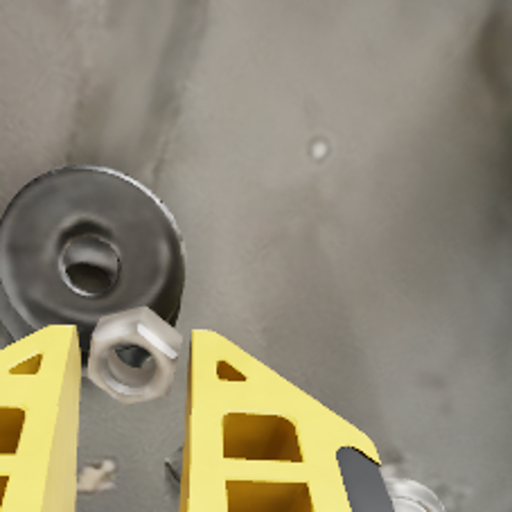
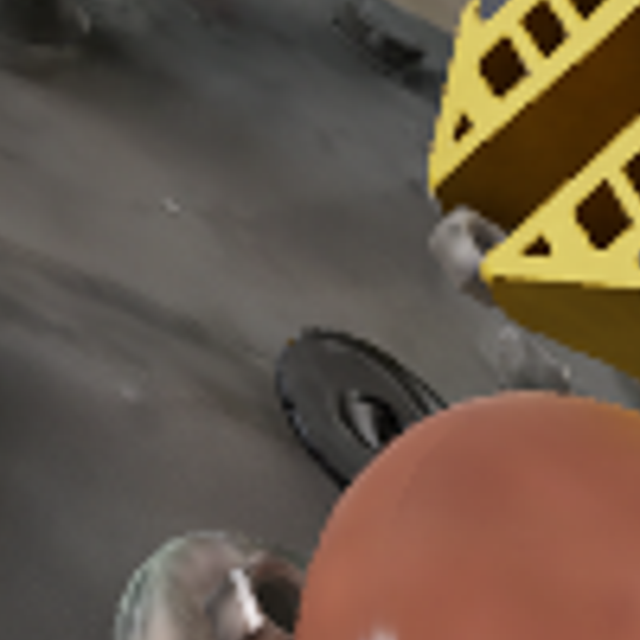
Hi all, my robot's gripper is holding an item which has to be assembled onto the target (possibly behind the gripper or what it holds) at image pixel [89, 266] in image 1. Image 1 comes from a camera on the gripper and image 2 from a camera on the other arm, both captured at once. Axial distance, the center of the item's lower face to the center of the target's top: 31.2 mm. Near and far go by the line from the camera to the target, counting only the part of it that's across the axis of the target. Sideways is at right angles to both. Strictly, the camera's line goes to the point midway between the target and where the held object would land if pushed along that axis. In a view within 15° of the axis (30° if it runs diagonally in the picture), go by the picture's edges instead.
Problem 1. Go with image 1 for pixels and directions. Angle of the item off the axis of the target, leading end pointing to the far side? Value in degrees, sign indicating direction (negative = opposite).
-6
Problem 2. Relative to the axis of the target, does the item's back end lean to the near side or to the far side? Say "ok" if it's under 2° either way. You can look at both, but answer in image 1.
far side
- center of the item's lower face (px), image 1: (138, 347)
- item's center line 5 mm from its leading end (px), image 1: (133, 361)
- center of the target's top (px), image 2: (381, 424)
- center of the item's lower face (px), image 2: (464, 267)
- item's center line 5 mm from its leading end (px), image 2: (482, 252)
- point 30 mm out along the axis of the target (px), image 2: (471, 334)
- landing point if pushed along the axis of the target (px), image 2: (375, 361)
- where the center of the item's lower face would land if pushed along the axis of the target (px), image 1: (158, 292)
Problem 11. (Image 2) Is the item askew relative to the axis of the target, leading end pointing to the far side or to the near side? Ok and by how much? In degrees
near side, 3°
